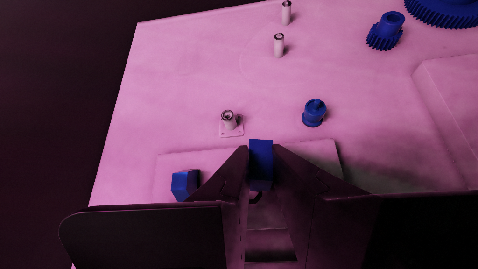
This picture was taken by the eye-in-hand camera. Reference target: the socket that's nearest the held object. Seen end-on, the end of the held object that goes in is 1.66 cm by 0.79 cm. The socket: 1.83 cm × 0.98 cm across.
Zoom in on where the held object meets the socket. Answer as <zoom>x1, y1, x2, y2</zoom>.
<zoom>220, 130, 320, 230</zoom>
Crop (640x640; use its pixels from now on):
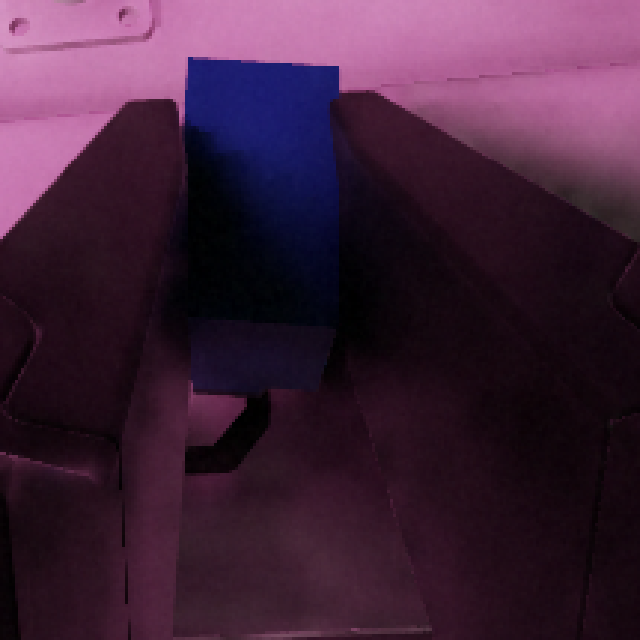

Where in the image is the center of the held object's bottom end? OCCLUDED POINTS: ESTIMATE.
x=240, y=305

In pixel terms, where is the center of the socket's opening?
x=190, y=345

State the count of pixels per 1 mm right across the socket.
10.6

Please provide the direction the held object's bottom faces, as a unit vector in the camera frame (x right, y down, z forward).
[0.02, 0.51, 0.86]

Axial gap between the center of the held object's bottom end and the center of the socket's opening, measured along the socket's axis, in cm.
Unclear from nearly end-on: about 0 to 1 cm. A look from the side would help.

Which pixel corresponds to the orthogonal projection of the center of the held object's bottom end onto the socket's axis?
x=185, y=335

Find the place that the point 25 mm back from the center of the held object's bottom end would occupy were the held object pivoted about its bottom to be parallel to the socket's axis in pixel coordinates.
x=217, y=220

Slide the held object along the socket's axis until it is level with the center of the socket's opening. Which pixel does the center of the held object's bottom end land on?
x=243, y=316

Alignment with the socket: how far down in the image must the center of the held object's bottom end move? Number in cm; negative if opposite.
0.3

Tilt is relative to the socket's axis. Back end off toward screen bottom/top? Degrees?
Toward screen top, 5°

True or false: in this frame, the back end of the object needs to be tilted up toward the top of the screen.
False

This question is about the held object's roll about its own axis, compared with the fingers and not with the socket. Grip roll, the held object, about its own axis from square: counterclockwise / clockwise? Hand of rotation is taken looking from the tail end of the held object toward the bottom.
clockwise

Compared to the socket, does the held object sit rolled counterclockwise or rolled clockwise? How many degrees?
clockwise, 6°

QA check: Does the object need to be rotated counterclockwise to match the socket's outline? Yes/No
Yes

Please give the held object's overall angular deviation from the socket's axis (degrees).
8°
